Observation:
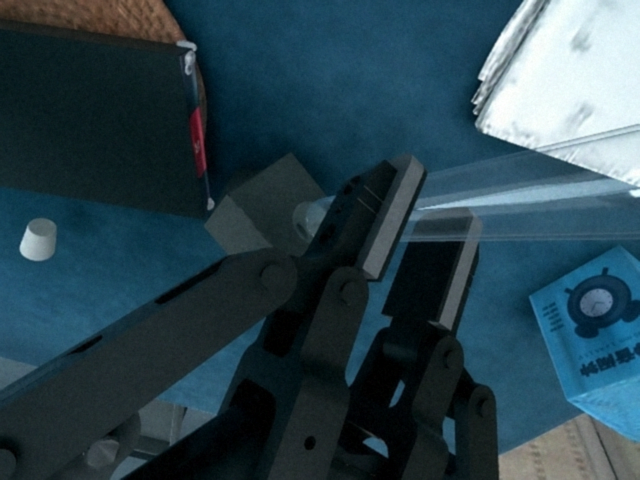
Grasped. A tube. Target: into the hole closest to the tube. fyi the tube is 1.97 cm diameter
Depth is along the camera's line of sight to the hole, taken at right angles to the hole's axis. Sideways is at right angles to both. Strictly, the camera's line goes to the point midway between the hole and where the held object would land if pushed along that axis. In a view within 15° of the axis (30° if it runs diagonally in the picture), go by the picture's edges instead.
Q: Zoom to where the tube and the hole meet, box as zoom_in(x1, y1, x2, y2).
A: zoom_in(240, 170, 370, 300)
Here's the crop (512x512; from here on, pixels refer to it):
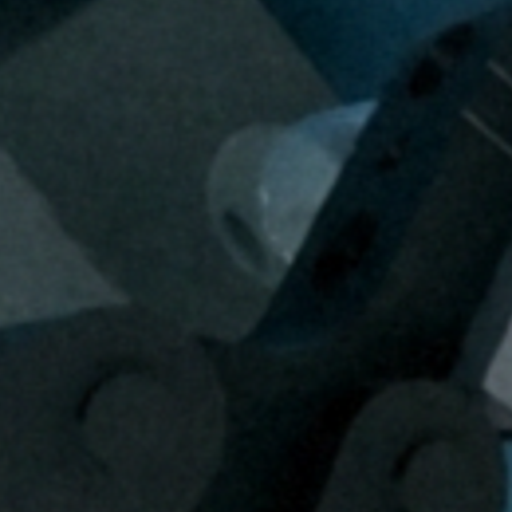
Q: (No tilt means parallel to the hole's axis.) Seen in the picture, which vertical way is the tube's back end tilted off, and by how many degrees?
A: Down, 13°
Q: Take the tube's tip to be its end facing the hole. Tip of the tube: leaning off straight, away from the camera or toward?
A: Away
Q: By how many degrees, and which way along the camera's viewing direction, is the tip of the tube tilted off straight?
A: 14° away from the camera
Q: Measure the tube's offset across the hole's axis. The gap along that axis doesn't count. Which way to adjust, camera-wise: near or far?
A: Far.
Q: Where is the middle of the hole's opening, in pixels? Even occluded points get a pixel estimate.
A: (288, 208)
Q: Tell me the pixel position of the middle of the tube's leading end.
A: (334, 198)
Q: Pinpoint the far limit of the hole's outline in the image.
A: (340, 171)
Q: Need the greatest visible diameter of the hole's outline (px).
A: 165
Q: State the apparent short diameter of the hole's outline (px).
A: 130
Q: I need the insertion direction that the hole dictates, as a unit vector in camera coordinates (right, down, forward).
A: [-0.51, 0.32, 0.80]
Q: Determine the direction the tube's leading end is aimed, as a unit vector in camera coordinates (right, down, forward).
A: [-0.46, 0.01, 0.89]
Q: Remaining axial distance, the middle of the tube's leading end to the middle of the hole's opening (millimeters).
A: 18.3 mm
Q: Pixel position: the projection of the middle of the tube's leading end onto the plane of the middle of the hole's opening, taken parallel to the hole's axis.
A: (257, 252)
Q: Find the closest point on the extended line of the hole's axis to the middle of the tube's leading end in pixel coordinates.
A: (366, 152)
